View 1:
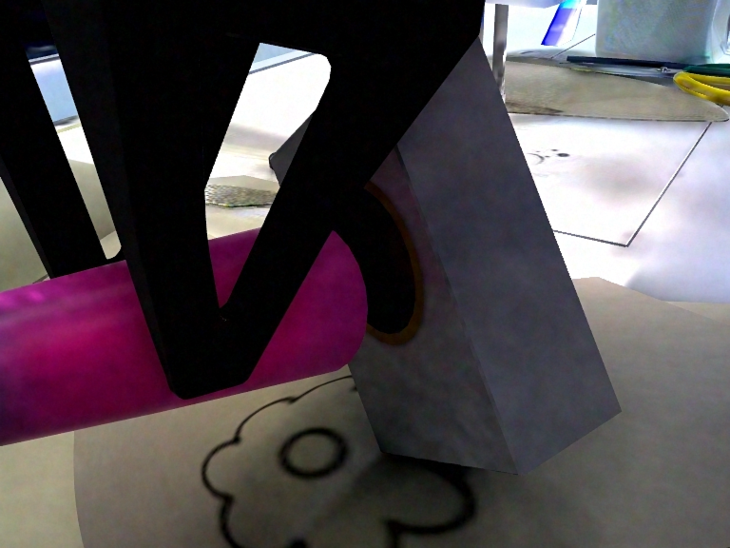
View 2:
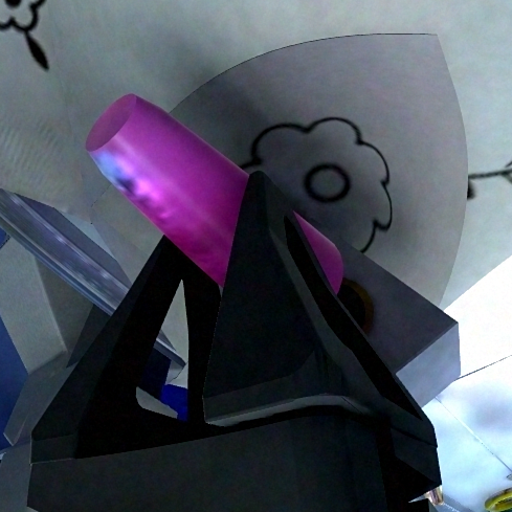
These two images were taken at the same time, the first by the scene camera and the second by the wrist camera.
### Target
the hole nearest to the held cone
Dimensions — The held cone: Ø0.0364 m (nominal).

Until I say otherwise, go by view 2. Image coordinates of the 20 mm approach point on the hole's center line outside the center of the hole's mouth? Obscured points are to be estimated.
(297, 280)
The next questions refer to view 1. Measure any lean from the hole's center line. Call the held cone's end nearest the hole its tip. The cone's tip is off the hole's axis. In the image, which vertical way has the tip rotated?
Down
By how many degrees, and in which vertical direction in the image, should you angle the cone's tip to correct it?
6° up
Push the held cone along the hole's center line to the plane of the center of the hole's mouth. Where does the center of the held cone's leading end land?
(371, 272)
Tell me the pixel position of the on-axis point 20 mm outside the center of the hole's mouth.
(295, 287)
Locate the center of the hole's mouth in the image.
(367, 260)
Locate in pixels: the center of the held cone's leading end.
(308, 296)
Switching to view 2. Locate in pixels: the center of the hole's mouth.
(313, 319)
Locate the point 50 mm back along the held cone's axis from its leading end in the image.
(202, 201)
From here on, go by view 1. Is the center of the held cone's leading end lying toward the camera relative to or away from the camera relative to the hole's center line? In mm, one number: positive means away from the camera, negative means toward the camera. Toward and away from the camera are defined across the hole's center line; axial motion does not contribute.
0
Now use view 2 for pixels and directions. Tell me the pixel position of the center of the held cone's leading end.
(294, 280)
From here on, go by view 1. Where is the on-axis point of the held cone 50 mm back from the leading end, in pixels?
(102, 345)
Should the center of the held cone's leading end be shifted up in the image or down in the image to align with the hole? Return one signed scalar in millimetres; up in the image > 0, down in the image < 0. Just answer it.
3
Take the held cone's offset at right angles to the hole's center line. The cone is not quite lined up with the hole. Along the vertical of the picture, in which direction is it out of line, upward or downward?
Downward
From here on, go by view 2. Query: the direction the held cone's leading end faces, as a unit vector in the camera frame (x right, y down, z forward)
[0.52, 0.48, 0.70]
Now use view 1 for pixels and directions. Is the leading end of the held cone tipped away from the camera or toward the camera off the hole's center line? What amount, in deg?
Away, 20 deg
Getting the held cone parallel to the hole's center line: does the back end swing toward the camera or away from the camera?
Away
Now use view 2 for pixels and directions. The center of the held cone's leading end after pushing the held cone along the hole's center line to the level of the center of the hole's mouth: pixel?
(308, 314)
